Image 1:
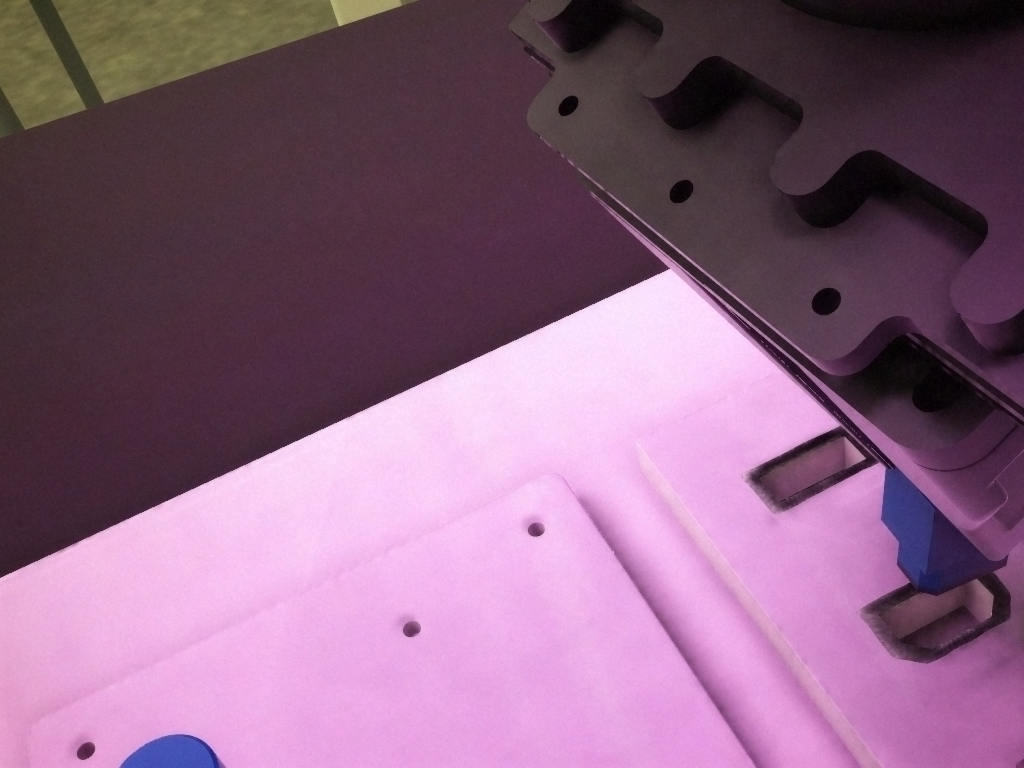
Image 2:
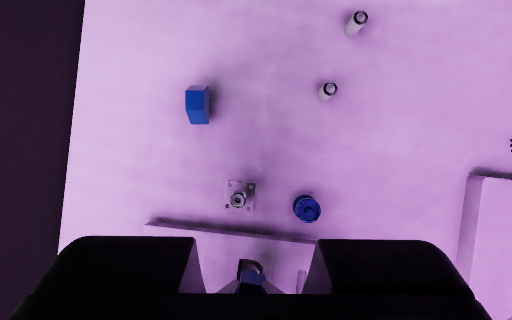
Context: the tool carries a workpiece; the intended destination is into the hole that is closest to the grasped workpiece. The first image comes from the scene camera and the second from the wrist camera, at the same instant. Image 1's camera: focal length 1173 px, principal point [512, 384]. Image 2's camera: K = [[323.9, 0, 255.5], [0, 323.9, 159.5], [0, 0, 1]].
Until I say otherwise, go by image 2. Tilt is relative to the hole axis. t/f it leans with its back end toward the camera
true
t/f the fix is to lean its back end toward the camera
false
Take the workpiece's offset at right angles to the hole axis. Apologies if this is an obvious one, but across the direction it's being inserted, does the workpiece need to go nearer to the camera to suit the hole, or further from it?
further
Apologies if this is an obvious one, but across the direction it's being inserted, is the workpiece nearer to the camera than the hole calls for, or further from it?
nearer
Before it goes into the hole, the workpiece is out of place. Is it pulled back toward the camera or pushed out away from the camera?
Pulled back
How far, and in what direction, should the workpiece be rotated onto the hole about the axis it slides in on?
4 degrees counterclockwise
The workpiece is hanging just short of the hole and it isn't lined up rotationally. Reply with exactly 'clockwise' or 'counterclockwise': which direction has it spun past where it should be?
clockwise
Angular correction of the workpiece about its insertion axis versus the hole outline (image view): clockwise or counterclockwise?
counterclockwise
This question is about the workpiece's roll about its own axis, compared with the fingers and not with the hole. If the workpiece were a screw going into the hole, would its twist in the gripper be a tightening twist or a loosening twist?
It would be a tightening twist of 9 degrees.
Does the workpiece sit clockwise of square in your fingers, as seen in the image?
Yes
